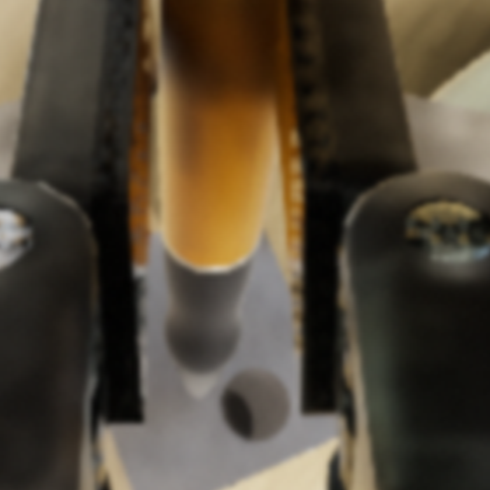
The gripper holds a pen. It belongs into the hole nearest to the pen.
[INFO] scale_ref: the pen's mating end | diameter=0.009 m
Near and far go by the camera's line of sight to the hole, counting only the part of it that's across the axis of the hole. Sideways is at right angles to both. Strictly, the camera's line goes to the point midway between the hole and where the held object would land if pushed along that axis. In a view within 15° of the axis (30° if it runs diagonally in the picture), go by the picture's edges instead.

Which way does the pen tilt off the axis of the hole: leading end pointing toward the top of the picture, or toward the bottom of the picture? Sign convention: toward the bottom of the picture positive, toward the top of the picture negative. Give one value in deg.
16
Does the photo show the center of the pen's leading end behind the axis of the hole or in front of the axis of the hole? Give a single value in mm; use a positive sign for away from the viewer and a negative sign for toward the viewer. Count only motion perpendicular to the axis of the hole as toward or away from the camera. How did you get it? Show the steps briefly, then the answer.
Leading end at [198, 388], hole at [256, 404]
Gap along the axis ≈ 4.1 mm
Pushed straight in, it lands at [190, 393]
Its miss has a component of 53.4 px toward the viewer
Scale that way ≈ 6.65 px/mm
Offset = 53.4 / 6.65 = 8.0 mm
So: -8.0
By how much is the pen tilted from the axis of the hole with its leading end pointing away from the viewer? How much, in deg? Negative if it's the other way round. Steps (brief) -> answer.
Leading end at [198, 388]
50 mm back along its center line: [211, 235]
If it were straight, that would be at [322, 314]
The difference has a component of 54.1 px toward the viewer
At about 8.31 px/mm, that's 54.1 / 8.31 = 6.5 mm
Its back end leans asin(6.5 / 50) = 7° that way, so its leading end points away from the viewer
So: 7
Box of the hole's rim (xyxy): [221, 368, 290, 441]
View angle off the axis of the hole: 20°
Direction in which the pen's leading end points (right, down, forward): [-0.08, 0.54, 0.84]
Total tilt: 17°
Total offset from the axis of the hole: 9.9 mm
